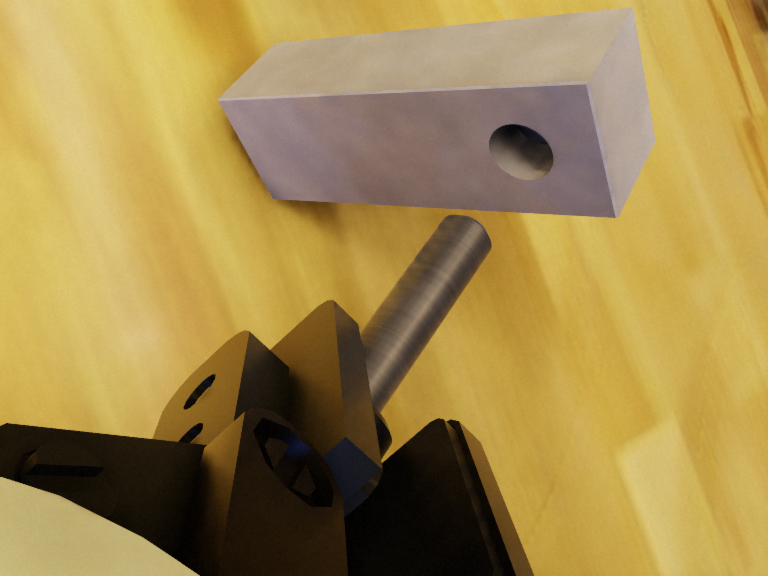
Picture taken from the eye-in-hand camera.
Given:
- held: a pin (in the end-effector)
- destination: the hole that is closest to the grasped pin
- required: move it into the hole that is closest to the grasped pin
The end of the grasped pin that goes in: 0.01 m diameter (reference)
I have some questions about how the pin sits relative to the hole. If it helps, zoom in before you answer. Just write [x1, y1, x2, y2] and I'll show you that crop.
[300, 20, 630, 350]
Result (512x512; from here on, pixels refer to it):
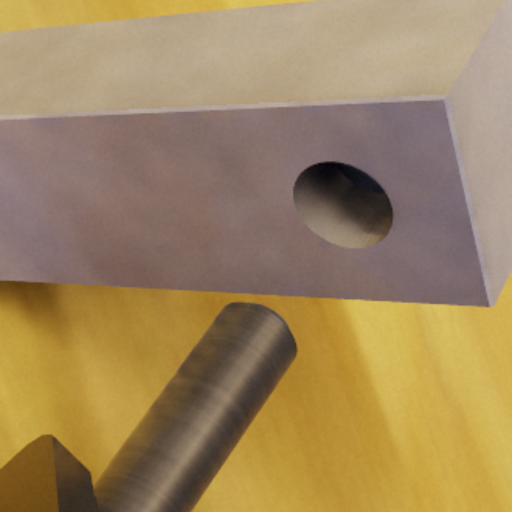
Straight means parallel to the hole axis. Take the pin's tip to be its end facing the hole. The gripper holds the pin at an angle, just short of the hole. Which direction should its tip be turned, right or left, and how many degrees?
Left, 2 degrees
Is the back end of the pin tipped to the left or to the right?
left
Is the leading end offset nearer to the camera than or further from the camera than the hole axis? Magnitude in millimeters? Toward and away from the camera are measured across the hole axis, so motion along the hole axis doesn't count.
Further, 4 mm
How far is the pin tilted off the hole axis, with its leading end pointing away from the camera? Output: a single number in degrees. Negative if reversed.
-5
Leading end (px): (264, 325)
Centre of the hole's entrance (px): (342, 206)
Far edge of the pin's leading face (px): (251, 346)
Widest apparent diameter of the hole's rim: 107 px
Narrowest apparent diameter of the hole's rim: 78 px
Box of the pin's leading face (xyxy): [225, 292, 303, 357]
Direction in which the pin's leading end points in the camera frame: [0.53, -0.71, 0.46]
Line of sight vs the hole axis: 44°
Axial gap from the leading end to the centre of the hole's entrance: 19 mm
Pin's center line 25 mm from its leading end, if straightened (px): (162, 485)
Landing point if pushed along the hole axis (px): (329, 223)
